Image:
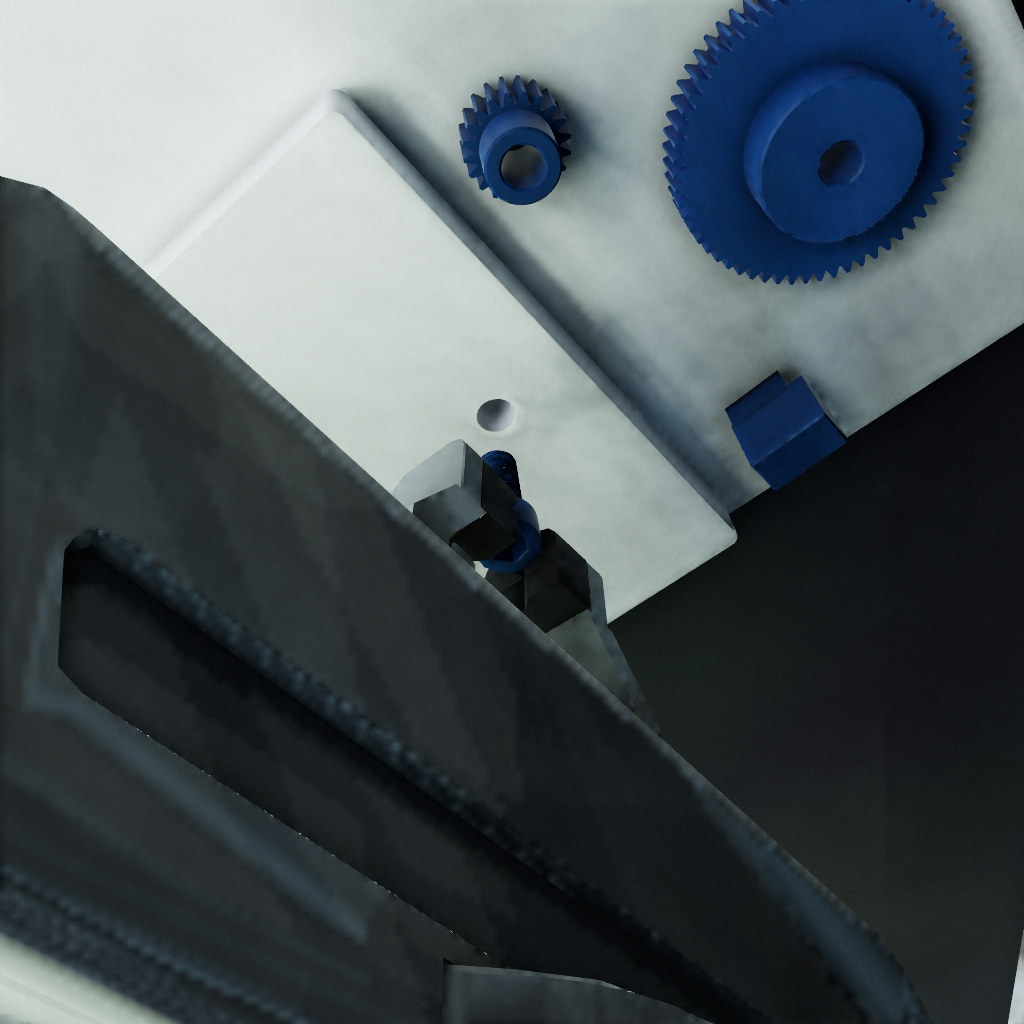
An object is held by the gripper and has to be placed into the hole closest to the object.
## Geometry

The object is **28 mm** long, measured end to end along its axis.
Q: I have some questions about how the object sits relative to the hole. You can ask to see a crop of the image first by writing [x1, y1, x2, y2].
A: [360, 310, 580, 530]
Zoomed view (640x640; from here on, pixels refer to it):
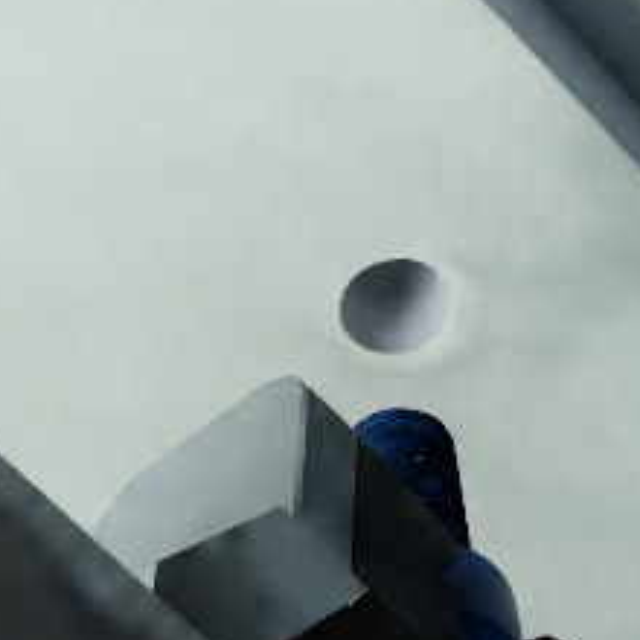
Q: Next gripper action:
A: Swing the object's tail end 5° away from the camera, pivoting on its leading end. Move the object 1.8 mm right and 8.5 mm away from the camera. Then guide it straight in.
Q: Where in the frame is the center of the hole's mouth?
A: (397, 308)
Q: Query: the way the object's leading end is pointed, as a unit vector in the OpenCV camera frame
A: [-0.08, -0.57, 0.82]
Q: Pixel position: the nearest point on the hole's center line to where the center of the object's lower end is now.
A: (438, 539)
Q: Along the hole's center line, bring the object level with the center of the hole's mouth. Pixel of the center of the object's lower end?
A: (359, 223)
